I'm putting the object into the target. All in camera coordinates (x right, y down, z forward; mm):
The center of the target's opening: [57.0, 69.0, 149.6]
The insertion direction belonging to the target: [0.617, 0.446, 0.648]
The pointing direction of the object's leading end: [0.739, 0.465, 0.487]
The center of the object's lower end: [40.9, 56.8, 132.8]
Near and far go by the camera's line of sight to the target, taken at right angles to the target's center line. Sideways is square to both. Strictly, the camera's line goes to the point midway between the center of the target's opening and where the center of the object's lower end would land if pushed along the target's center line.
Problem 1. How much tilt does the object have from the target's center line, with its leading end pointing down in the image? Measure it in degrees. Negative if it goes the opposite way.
1

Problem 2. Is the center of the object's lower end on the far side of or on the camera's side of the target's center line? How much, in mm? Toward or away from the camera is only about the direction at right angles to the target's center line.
far side, 0.1 mm

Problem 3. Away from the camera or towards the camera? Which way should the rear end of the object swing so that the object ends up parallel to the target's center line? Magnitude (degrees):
towards, 12°

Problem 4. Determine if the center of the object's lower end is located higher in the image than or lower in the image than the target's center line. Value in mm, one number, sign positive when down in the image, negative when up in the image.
-0.5
